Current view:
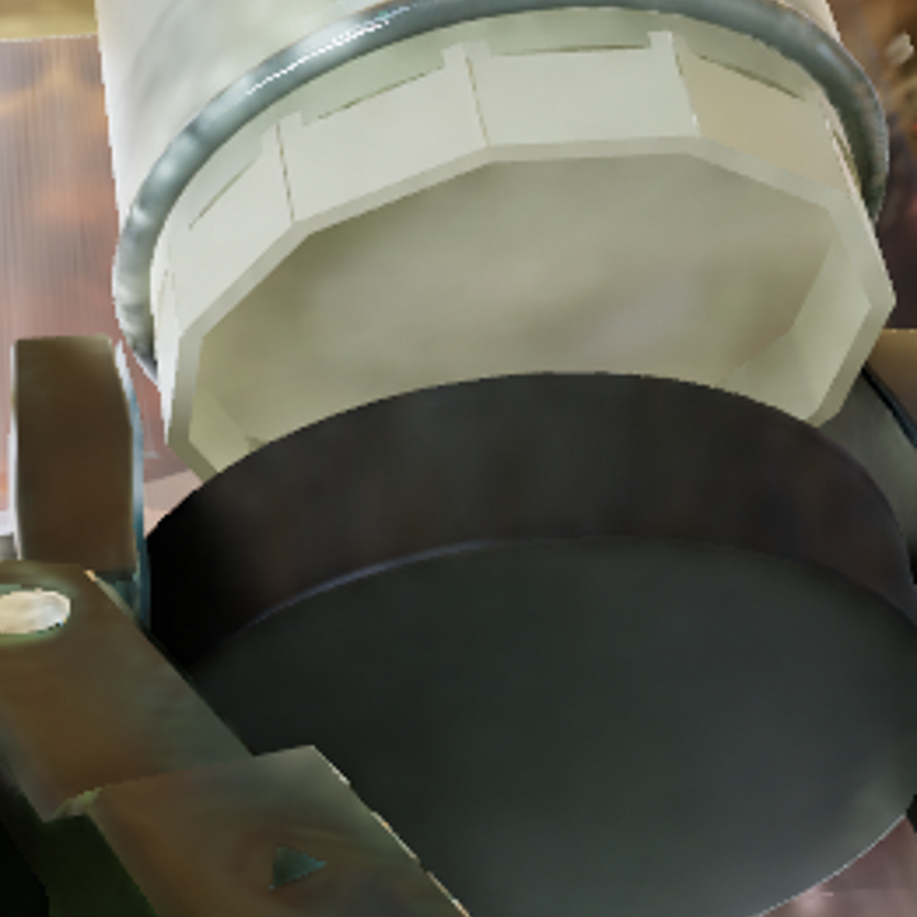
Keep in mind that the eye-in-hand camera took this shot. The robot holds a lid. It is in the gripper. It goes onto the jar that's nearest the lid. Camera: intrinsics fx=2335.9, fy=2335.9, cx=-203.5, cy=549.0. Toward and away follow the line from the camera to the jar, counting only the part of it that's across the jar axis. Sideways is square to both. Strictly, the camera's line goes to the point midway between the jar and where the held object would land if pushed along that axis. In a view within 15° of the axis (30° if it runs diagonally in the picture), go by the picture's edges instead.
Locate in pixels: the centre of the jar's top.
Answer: (516, 375)
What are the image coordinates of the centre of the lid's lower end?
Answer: (487, 632)
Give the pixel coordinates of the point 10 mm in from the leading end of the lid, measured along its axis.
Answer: (511, 762)
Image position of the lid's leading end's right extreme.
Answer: (904, 559)
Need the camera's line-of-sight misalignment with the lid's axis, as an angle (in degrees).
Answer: 55°
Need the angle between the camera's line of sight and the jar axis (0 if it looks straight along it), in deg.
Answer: 55°
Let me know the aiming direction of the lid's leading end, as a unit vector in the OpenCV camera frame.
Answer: [0.03, -0.78, 0.62]
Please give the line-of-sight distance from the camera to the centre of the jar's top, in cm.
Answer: 15.3 cm
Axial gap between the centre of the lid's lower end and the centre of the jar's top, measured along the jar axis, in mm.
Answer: 11 mm
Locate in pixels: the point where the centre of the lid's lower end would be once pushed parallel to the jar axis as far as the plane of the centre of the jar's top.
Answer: (459, 491)
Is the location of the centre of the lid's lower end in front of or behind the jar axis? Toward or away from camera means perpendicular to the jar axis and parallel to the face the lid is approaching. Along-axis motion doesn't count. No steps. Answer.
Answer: Behind
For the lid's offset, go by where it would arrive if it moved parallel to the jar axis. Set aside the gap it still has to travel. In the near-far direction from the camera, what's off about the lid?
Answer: It's too far from the camera.
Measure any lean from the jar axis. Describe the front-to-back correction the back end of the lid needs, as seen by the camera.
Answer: Leaning away from the camera
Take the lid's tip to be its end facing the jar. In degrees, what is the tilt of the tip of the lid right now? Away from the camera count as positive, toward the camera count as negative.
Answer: +6°
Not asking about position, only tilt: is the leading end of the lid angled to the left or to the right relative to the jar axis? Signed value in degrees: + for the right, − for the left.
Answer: 0
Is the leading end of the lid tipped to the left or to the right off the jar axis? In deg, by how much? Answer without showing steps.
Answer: 0°
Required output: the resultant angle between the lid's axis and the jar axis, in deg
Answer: 6°
